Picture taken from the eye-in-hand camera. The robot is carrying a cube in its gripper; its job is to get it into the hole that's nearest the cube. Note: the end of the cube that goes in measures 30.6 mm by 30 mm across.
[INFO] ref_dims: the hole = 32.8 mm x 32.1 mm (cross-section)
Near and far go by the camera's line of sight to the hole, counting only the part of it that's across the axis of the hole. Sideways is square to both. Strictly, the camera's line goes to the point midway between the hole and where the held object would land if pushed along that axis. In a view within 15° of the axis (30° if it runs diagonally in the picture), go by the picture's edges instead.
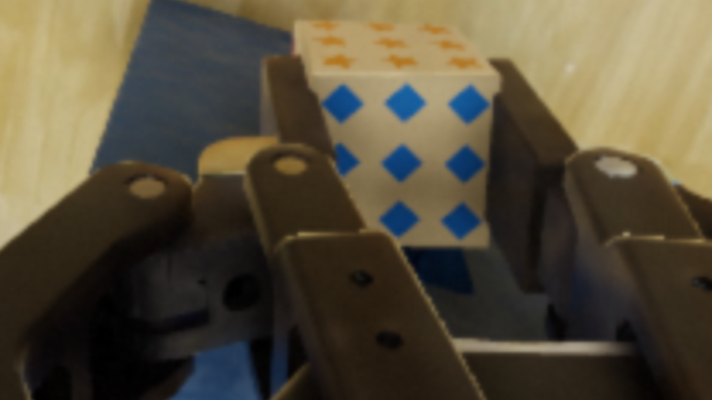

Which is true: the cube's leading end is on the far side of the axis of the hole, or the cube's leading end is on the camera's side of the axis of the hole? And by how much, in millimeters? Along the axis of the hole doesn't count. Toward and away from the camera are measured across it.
6.3 mm to the camera's side
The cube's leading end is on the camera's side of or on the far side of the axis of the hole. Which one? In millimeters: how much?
6.3 mm to the camera's side
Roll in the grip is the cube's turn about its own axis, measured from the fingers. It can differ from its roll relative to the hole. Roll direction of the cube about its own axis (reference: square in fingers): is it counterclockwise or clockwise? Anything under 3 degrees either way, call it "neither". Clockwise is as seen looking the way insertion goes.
neither
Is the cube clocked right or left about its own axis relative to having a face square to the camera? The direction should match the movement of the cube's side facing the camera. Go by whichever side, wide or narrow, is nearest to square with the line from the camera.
right
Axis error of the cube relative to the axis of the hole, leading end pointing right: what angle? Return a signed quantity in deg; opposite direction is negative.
16
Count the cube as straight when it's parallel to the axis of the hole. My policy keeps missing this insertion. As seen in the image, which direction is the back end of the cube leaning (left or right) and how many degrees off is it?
Left, 16 degrees
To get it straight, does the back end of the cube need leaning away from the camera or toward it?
Toward the camera
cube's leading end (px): [378, 209]
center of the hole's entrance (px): [375, 216]
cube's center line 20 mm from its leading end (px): [387, 102]
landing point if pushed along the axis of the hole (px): [369, 233]
